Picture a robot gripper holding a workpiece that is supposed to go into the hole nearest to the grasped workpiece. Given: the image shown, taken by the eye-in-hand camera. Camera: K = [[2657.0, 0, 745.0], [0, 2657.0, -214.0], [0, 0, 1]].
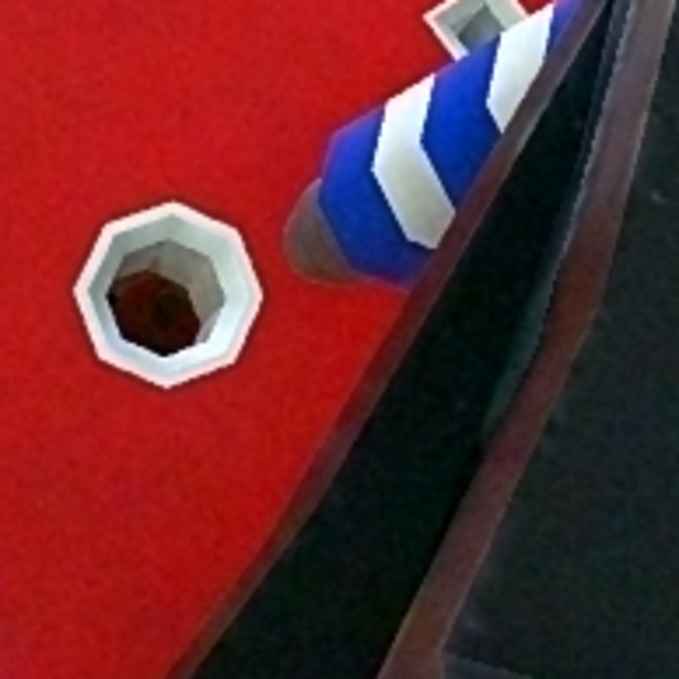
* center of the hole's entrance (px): (170, 293)
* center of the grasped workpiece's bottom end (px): (317, 244)
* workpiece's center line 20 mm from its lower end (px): (464, 164)
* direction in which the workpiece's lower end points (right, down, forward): [-0.60, 0.39, 0.70]
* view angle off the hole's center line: 16°
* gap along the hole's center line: 29.5 mm
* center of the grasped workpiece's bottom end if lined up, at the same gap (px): (245, 198)
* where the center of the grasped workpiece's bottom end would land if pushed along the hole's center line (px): (234, 334)

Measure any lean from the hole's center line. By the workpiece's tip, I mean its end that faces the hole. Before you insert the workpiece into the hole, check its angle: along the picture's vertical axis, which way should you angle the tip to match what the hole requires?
Up

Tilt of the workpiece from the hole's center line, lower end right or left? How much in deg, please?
left, 16°

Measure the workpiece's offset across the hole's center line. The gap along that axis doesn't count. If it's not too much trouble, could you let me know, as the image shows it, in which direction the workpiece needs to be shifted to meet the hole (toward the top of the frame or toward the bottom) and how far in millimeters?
Toward the top of the frame, 2.8 mm

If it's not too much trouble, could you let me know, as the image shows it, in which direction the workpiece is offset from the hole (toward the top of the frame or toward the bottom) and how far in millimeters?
Toward the bottom of the frame, 2.8 mm
